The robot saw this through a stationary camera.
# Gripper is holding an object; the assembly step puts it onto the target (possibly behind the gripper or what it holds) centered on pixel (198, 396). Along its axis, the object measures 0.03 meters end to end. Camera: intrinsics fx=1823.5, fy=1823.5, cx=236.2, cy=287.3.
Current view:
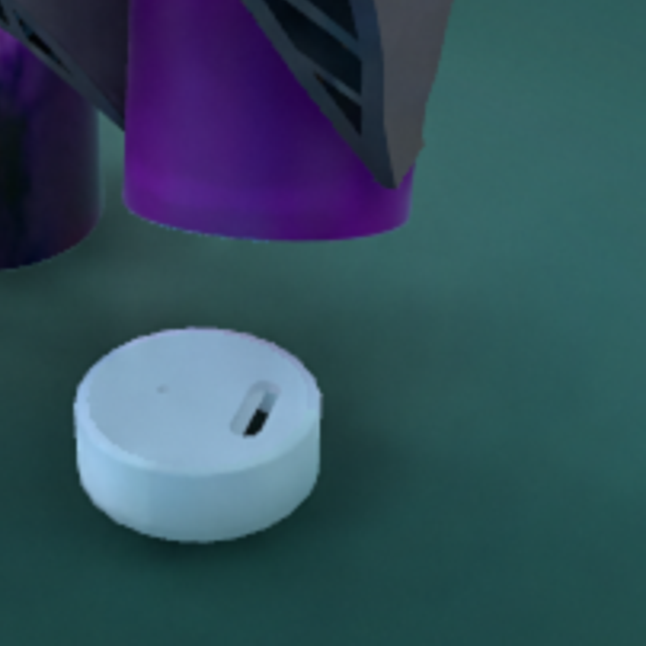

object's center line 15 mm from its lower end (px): (275, 50)
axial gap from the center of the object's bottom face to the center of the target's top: 13 mm
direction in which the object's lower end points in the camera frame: [-0.05, 0.96, 0.26]
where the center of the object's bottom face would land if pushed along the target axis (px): (265, 317)
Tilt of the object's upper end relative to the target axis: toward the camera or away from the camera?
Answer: away
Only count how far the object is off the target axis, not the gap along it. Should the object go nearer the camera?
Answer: Yes
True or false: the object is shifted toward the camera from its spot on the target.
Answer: False
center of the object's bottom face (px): (266, 208)
